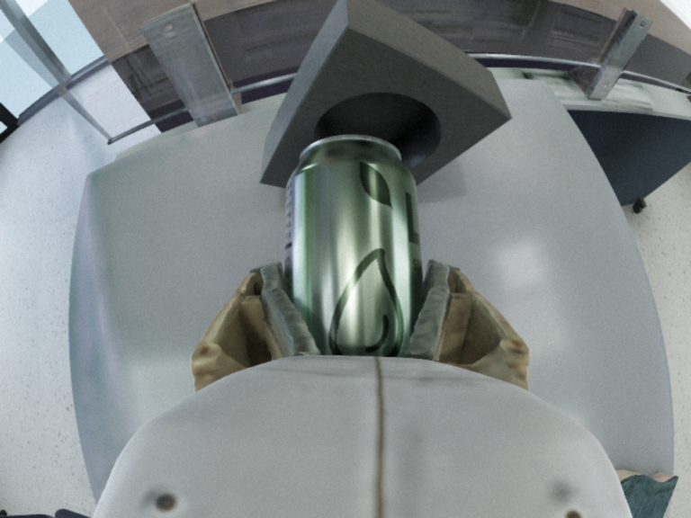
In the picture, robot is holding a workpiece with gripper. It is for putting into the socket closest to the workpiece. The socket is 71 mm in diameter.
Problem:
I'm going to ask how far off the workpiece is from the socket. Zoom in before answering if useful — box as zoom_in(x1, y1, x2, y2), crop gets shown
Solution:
zoom_in(180, 0, 600, 420)
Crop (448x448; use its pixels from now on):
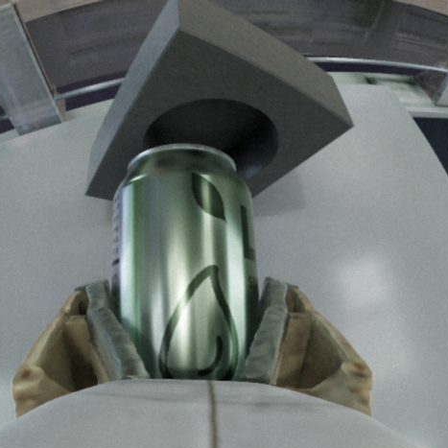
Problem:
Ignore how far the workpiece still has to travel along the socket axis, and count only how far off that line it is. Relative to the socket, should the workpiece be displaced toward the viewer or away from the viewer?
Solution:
Away from the viewer
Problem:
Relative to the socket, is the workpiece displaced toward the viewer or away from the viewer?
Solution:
Toward the viewer
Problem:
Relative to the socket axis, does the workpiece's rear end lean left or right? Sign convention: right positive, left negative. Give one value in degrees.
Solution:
-1
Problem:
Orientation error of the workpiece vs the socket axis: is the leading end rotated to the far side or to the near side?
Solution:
near side
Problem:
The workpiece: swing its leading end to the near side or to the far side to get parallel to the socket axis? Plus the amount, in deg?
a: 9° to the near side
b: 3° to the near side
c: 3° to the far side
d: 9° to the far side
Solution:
d
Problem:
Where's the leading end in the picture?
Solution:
(181, 171)
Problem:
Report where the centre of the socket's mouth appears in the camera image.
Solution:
(211, 149)
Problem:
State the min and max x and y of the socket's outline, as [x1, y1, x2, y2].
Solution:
[142, 98, 279, 186]
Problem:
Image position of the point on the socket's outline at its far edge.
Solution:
(211, 186)
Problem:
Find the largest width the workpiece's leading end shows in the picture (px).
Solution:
108 px
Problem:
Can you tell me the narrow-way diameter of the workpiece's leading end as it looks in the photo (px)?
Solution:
50 px
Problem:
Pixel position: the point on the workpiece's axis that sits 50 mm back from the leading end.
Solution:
(184, 271)
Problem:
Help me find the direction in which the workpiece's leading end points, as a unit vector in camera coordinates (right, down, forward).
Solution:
[-0.02, -0.99, 0.16]
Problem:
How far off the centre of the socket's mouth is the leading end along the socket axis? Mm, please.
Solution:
14.6 mm
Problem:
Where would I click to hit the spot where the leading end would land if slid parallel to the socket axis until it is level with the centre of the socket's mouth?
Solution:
(180, 148)
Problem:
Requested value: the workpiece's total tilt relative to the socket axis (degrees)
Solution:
9°
